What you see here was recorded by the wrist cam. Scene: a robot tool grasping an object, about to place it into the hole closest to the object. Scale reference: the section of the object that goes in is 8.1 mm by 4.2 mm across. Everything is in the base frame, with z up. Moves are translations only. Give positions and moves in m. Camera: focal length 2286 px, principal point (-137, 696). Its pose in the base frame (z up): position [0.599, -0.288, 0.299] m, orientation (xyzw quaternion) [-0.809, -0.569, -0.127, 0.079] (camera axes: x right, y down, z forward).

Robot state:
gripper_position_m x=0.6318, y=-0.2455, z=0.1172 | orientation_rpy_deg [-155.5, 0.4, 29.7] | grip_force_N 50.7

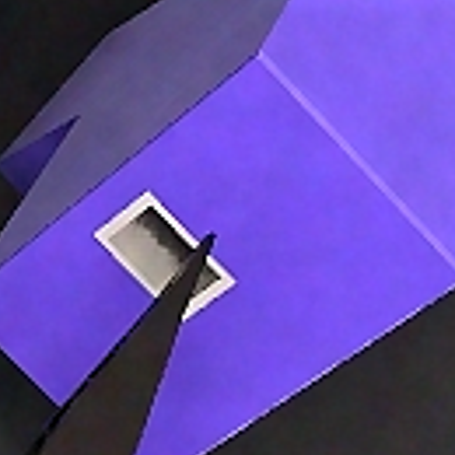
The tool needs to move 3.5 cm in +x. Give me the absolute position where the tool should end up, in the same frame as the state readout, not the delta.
x=0.6668, y=-0.2455, z=0.1172

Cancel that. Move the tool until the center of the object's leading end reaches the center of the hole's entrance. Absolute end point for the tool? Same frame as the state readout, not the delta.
x=0.6322, y=-0.2472, z=0.1094

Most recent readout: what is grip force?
50.7 N
